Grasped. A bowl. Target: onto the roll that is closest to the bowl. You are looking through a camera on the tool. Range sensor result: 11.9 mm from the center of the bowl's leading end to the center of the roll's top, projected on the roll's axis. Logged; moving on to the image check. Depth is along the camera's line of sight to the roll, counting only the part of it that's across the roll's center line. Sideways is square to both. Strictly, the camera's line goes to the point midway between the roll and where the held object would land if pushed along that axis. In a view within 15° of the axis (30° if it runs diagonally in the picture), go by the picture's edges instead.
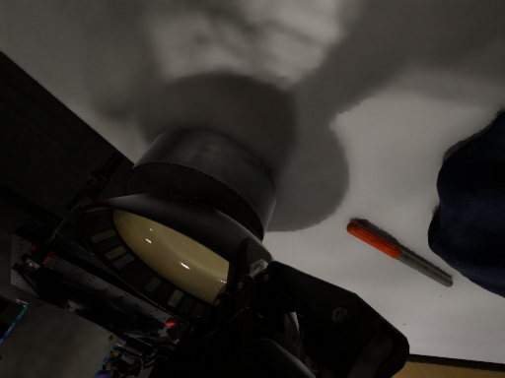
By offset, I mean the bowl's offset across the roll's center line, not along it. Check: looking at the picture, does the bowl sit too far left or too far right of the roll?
Too far right
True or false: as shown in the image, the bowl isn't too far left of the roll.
True
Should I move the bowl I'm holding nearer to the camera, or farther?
I should move it farther.
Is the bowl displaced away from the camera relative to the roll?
No
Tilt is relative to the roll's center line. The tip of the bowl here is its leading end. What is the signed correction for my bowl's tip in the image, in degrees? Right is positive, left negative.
-7°
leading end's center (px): (217, 233)
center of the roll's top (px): (192, 216)
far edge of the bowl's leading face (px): (206, 251)
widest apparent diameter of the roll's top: 151 px
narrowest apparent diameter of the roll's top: 72 px
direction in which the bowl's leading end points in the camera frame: [0.40, -0.68, 0.61]
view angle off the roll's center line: 62°
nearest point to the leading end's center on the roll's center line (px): (187, 226)
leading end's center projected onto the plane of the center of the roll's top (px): (221, 223)
